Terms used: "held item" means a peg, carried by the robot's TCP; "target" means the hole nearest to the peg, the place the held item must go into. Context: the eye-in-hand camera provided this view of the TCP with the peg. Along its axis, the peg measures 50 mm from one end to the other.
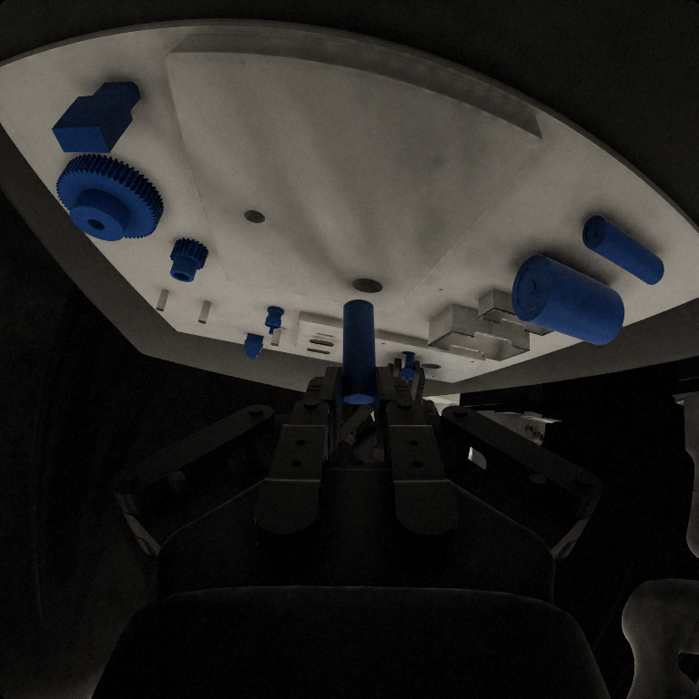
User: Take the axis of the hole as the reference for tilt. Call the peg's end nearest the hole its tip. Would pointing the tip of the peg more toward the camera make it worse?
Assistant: No
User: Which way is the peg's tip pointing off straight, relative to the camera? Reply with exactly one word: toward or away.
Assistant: away
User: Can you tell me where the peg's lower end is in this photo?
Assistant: (358, 307)
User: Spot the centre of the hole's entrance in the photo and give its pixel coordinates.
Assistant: (367, 286)
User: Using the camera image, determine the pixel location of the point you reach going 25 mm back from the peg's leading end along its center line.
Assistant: (358, 350)
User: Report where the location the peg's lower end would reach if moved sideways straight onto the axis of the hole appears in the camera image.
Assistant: (364, 307)
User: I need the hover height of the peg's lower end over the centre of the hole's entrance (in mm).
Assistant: 12.8
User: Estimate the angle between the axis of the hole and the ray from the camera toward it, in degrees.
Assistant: 64
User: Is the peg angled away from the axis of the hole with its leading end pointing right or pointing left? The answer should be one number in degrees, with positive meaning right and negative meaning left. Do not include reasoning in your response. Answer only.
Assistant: -8
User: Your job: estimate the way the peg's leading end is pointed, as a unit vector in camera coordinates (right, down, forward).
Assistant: [0.01, -0.91, 0.42]
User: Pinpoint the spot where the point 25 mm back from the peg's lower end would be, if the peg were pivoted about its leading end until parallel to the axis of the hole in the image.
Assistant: (351, 352)
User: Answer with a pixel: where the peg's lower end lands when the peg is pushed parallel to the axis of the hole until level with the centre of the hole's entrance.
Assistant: (361, 285)
